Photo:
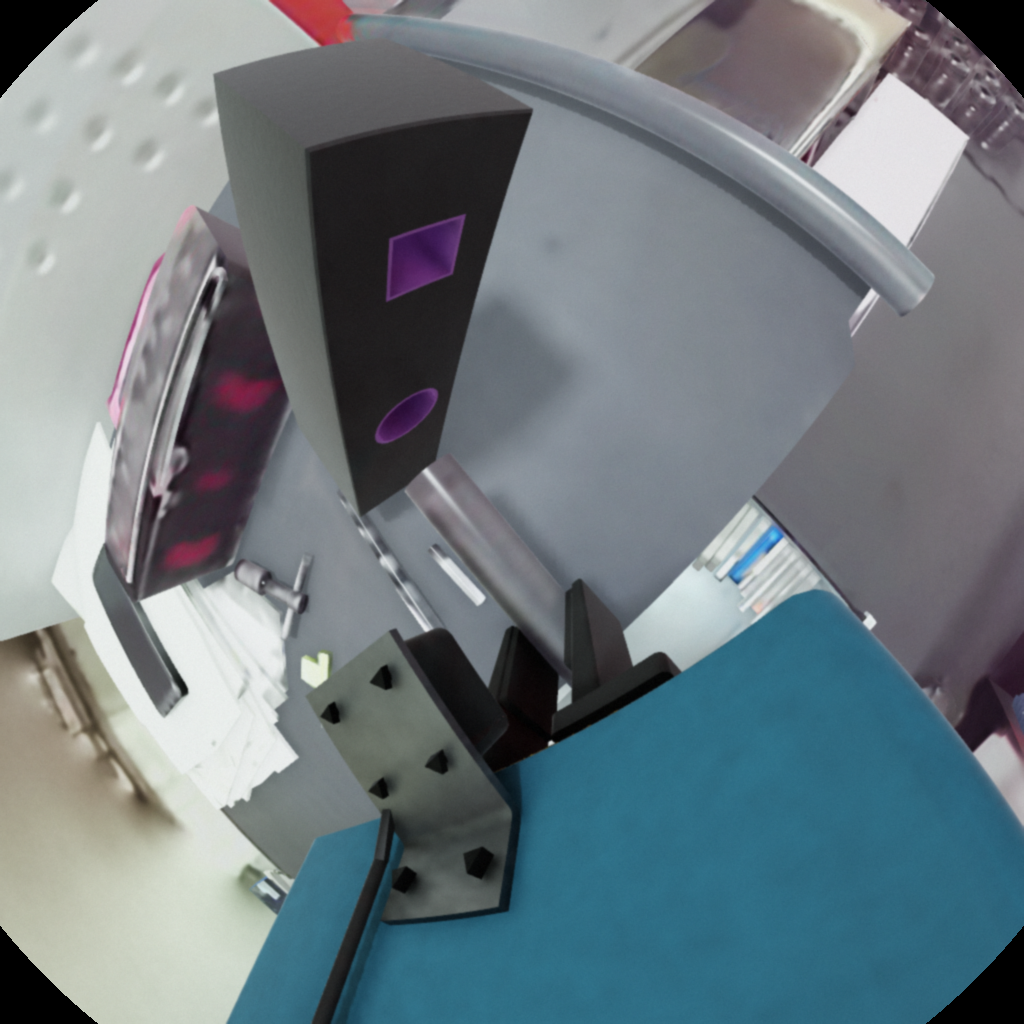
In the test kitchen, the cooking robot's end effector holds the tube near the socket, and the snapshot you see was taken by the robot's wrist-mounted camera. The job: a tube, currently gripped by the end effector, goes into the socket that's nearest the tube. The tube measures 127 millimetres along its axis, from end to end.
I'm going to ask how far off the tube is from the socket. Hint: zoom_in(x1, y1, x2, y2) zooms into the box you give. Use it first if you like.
zoom_in(240, 360, 560, 680)
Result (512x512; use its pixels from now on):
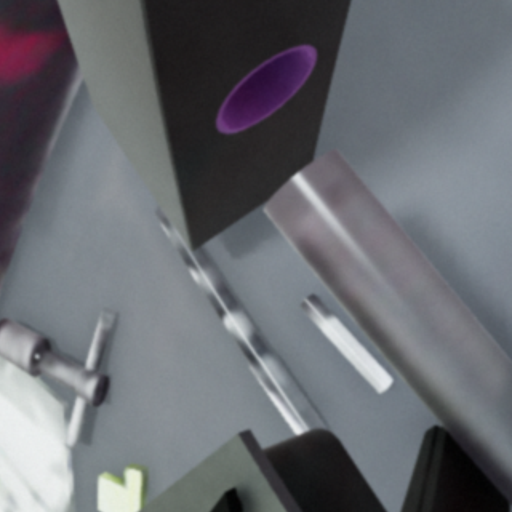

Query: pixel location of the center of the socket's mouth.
(267, 90)

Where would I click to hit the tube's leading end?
(296, 175)

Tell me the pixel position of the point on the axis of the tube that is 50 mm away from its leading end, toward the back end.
(445, 356)

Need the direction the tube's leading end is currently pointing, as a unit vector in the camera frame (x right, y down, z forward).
[-0.63, -0.77, -0.02]

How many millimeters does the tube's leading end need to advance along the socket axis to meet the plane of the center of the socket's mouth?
21 mm

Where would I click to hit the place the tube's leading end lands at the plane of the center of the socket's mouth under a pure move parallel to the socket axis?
(242, 104)

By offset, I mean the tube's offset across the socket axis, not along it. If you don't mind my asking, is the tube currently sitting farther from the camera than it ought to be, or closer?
closer

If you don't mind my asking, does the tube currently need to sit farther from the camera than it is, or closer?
farther

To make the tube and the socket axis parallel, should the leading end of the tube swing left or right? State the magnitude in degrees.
Right, 1°

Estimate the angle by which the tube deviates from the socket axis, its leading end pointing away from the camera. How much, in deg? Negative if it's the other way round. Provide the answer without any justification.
-6

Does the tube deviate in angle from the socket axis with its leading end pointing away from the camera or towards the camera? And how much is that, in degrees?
Towards, 6°
